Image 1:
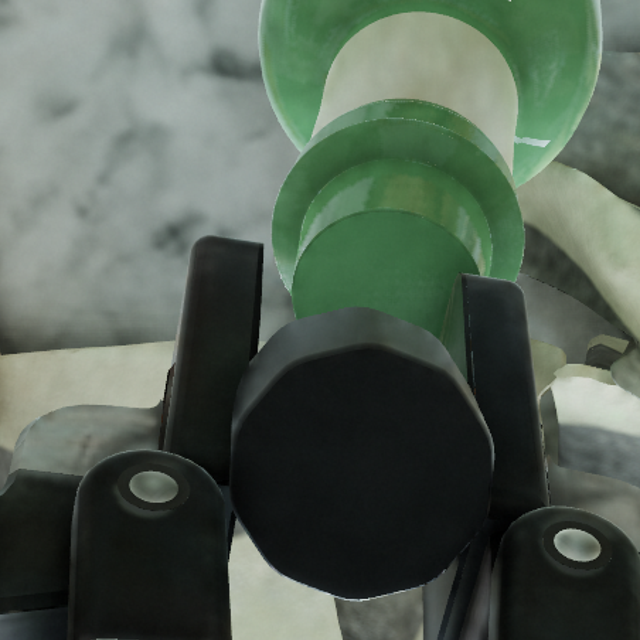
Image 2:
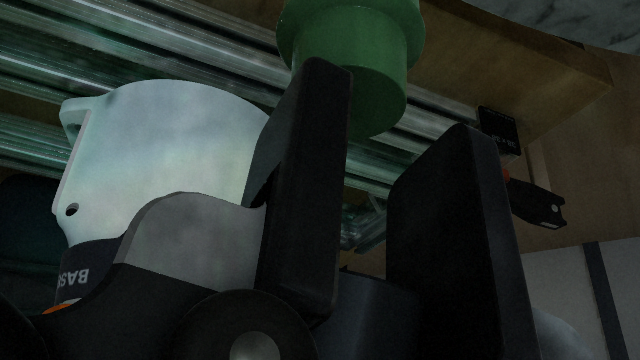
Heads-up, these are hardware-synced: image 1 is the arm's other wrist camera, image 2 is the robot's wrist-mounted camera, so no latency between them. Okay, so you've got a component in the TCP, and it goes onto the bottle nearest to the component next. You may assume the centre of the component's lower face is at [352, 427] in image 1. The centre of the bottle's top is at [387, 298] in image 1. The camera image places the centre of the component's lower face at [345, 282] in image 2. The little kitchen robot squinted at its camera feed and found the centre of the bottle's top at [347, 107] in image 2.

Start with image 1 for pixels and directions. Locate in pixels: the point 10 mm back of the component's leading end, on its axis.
[357, 461]
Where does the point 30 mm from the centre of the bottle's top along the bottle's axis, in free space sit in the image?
[363, 439]
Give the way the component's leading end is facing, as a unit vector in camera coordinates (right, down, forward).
[-0.08, -0.19, 0.98]
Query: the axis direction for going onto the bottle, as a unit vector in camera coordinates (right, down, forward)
[0.05, -0.39, 0.92]
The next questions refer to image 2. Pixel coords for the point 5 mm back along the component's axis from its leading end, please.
[337, 318]
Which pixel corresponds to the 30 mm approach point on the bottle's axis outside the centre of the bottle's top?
[342, 275]
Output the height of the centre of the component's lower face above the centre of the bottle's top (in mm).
30.6 mm
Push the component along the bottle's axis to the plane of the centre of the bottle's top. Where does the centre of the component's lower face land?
[349, 113]
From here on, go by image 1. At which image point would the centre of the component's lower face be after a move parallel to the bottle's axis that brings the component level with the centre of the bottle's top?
[378, 285]
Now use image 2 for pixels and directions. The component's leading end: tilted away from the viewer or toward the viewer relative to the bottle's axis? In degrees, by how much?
Toward, 9°
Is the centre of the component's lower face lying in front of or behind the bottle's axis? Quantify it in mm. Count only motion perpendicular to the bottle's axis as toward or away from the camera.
Behind, 1.7 mm
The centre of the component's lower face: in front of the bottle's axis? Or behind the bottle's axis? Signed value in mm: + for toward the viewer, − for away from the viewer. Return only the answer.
-1.7
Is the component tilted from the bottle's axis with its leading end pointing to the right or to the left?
Right
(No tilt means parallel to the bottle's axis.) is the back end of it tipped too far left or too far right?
left
